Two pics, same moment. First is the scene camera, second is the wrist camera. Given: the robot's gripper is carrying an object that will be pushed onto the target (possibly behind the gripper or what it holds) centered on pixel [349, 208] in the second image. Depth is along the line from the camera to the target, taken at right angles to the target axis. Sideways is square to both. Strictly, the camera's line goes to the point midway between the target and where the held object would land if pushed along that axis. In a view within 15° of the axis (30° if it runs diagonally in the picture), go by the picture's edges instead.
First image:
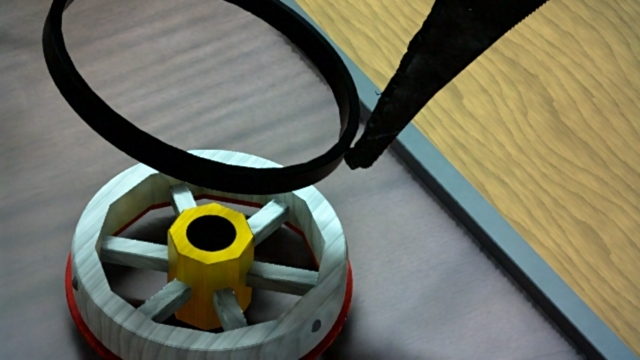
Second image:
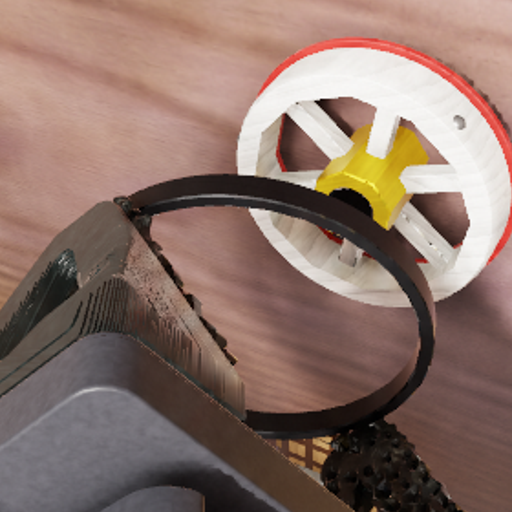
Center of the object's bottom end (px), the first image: (200, 80)
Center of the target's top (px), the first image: (210, 232)
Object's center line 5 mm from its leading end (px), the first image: (207, 63)
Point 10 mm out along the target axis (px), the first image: (211, 203)
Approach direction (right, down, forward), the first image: [-0.07, 0.70, 0.71]
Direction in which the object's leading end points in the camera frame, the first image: [-0.38, 0.71, 0.59]
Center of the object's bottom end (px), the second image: (252, 311)
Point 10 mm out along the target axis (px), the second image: (330, 233)
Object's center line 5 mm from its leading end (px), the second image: (248, 330)
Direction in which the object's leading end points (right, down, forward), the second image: [0.17, -0.73, 0.66]
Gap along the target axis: 44.8 mm
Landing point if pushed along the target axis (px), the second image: (345, 188)
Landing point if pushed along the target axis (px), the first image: (196, 219)

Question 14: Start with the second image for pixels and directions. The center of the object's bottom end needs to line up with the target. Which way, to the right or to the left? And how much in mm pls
Right, 3.4 mm

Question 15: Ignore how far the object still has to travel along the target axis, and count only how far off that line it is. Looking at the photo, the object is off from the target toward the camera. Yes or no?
Yes

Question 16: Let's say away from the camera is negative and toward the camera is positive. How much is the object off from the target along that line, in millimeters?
+4.4 mm

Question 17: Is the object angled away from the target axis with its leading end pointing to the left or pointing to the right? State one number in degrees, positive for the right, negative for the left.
-19

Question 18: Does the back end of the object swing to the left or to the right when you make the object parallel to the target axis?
Left

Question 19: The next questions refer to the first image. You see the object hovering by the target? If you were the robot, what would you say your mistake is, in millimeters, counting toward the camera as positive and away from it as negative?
-4.3 mm

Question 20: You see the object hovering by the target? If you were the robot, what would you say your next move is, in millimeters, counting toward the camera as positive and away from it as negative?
+4.3 mm

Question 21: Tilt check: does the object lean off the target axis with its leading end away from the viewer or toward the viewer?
Toward

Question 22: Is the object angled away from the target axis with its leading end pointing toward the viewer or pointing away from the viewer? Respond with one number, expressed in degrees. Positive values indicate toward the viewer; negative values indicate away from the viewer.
5
